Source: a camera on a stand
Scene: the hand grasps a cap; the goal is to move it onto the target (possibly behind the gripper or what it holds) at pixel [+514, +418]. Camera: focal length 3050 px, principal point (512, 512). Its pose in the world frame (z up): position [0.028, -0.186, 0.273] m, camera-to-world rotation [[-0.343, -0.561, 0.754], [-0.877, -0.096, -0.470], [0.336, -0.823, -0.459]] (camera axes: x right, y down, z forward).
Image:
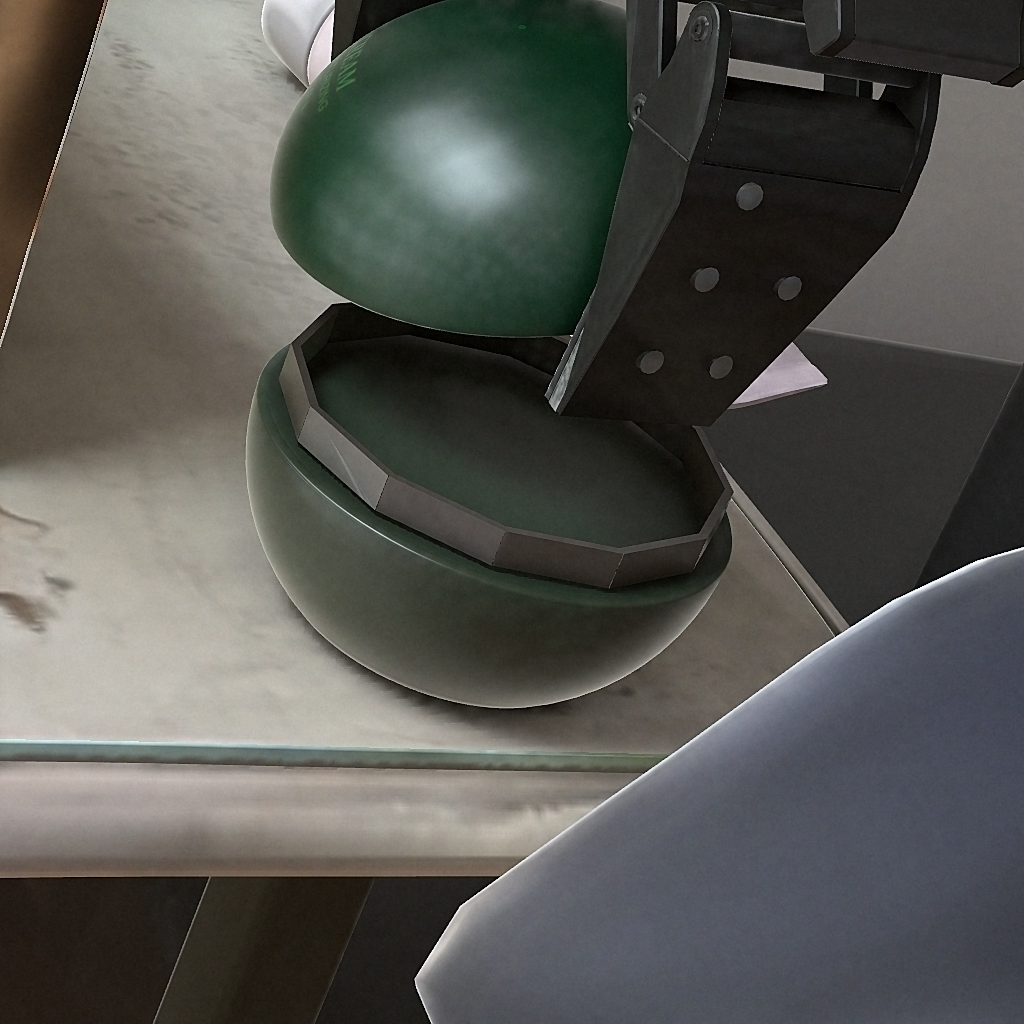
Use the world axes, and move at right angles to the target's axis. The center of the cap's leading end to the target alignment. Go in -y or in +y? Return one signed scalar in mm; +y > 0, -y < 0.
-0.5

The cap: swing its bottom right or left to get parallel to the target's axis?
Left

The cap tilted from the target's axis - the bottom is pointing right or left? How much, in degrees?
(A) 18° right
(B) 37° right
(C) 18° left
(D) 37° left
A
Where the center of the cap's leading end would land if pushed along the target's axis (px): (465, 345)
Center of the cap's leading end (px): (521, 200)
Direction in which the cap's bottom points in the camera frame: [0.00, 0.79, 0.61]

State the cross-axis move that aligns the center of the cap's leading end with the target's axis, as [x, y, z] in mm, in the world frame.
[-20.9, -0.5, 0.0]

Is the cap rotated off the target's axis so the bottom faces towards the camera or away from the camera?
Away
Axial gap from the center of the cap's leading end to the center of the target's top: 25.8 mm

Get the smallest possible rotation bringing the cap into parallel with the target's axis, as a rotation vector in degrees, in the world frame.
[21, 1, 0]
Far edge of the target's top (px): (547, 329)

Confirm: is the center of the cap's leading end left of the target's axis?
Yes

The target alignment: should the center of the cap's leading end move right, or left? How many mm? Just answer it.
11.1 mm right
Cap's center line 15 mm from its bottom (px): (521, 113)

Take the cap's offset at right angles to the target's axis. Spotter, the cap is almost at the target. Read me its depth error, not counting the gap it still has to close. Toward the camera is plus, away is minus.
-17.8 mm

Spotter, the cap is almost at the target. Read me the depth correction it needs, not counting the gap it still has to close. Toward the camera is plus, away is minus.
+17.8 mm
